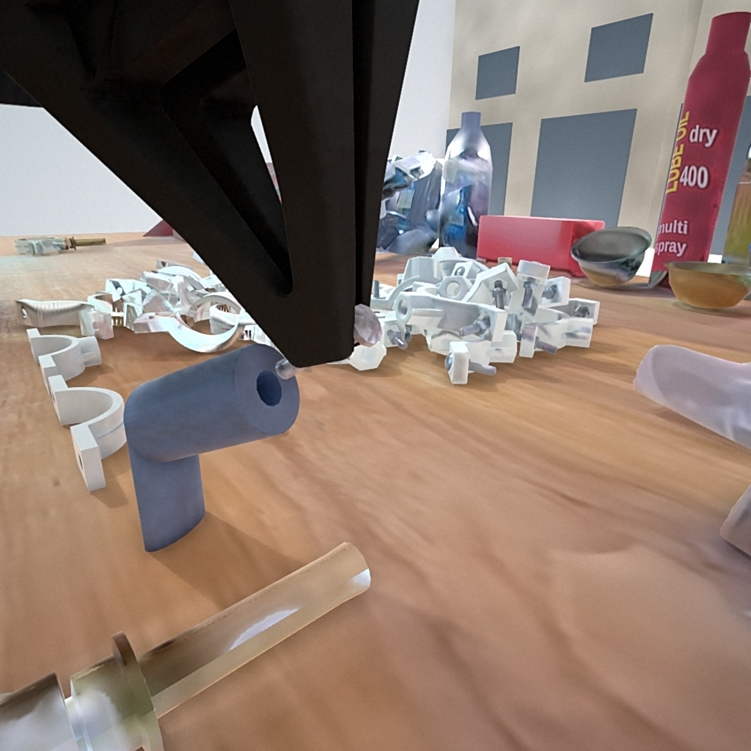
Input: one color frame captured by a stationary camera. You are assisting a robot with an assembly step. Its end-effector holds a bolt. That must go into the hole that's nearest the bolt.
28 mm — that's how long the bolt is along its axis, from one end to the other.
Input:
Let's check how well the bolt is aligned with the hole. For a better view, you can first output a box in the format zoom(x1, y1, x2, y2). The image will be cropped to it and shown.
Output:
zoom(170, 270, 430, 530)
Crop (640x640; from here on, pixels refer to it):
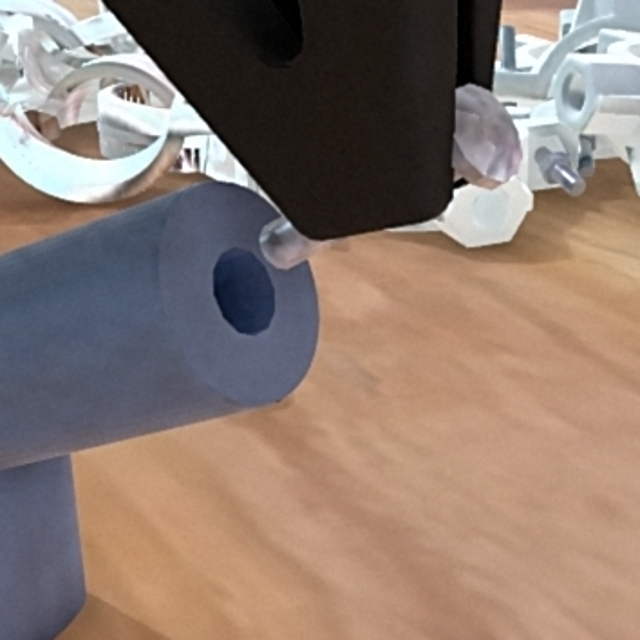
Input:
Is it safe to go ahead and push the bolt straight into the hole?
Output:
Not yet. Swing the bolt's back end 7.5° down in the image and 8.6° away from the camera, pivoting on its leading end. Move the bolt 3.1 mm down in the image and 3.5 mm away from the camera. Then slide it straight in.
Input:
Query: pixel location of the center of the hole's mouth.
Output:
(244, 291)
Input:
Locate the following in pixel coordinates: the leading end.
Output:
(279, 246)
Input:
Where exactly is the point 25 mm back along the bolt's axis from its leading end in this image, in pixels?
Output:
(472, 141)
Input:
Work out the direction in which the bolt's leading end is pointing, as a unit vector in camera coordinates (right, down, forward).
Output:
[-0.73, 0.33, 0.60]
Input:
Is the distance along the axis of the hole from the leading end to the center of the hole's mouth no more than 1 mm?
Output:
no
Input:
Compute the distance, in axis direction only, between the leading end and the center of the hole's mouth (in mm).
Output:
8.5 mm
